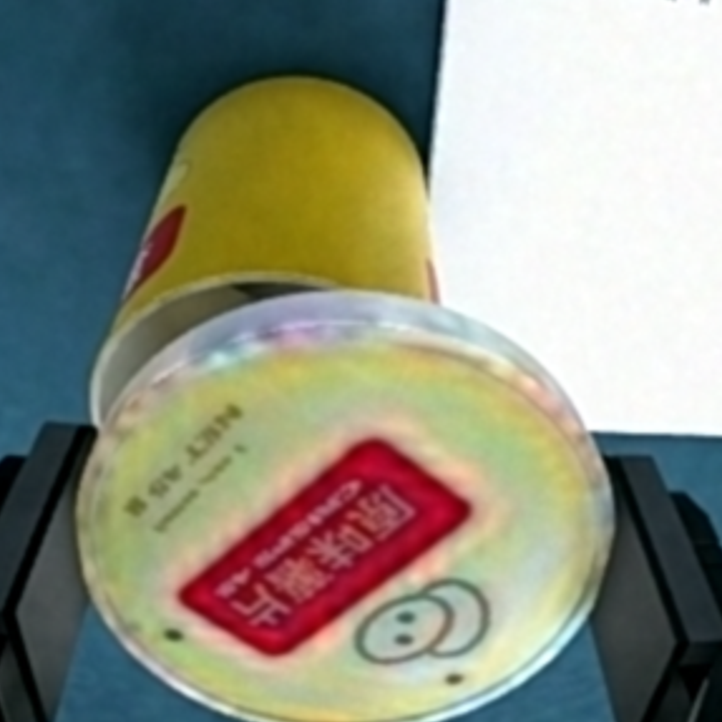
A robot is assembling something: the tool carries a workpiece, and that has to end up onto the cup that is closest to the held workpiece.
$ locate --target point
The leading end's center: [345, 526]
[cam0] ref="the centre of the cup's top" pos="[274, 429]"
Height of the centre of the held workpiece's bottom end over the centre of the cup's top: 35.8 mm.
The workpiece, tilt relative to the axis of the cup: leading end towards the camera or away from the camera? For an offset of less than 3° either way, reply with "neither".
Away

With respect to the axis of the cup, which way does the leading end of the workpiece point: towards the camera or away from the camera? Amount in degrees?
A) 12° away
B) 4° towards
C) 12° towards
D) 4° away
A

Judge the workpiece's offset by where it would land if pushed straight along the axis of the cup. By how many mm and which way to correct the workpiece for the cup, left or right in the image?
11.7 mm left

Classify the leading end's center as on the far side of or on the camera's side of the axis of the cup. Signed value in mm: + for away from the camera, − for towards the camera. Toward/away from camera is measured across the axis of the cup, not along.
-16.9

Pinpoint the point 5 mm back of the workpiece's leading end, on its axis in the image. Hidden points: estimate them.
[345, 550]

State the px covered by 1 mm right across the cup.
5.6

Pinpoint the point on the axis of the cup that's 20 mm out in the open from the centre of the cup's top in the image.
[266, 514]

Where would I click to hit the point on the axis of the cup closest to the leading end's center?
[260, 593]

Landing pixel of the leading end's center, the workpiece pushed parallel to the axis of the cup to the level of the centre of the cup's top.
[345, 360]

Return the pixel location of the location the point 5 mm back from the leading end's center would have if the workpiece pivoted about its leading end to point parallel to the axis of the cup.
[345, 555]
